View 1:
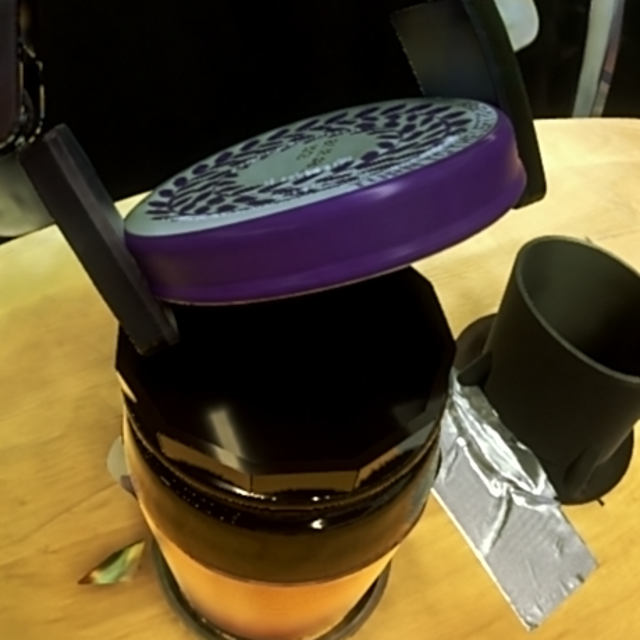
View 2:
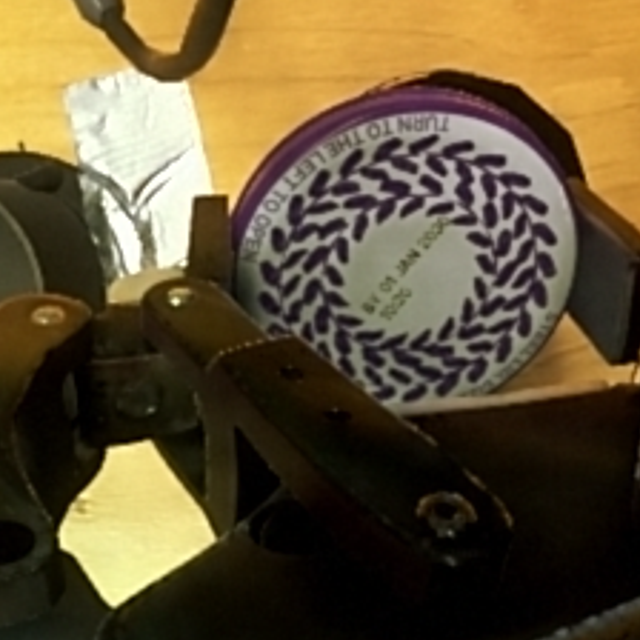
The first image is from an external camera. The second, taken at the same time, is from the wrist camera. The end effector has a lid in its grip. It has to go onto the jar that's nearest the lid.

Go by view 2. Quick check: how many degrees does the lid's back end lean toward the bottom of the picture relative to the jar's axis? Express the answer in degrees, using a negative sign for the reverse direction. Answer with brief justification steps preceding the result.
Leading end at [401, 258]
10 mm back along its center line: [413, 281]
If it were straight, that would be at [402, 260]
The difference has a component of 22.4 px toward the bottom of the picture
At about 5.62 px/mm, that's 22.4 / 5.62 = 4.0 mm
Its back end leans asin(4.0 / 10) = 24° that way, so its leading end points toward the top of the picture
So: 24
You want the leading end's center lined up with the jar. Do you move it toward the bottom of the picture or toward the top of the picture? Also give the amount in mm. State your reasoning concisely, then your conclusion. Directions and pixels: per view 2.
Leading end at [401, 258], jar at [451, 212]
Gap along the axis ≈ 15.9 mm
Pushed straight on, it lands at [400, 255]
Its miss has a component of 40.5 px toward the bottom of the picture
Scale that way ≈ 4.83 px/mm
Offset = 40.5 / 4.83 = 8.4 mm
So: 8.4 mm up
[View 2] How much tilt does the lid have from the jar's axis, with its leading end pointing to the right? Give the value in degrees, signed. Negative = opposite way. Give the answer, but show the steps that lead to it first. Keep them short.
Leading end at [401, 258]
10 mm back along its center line: [413, 281]
If it were straight, that would be at [402, 260]
The difference has a component of 10.2 px to the right
At about 5.73 px/mm, that's 10.2 / 5.73 = 1.8 mm
Its back end leans asin(1.8 / 10) = 10° that way, so its leading end points to the left
So: -10
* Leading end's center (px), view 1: [322, 201]
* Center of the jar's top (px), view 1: [285, 318]
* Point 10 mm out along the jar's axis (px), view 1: [284, 274]
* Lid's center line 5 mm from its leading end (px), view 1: [312, 173]
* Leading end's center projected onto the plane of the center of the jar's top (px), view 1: [320, 272]
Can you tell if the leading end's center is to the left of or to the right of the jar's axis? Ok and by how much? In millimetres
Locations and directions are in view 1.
6.0 mm right
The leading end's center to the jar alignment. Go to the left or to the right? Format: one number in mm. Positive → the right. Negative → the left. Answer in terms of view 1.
-6.0
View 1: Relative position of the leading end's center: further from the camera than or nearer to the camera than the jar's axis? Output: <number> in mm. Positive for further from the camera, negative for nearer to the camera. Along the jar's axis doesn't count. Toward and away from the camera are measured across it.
12.2
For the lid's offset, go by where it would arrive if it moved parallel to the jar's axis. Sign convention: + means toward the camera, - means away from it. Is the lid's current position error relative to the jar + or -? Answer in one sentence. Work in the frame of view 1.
The error is -.
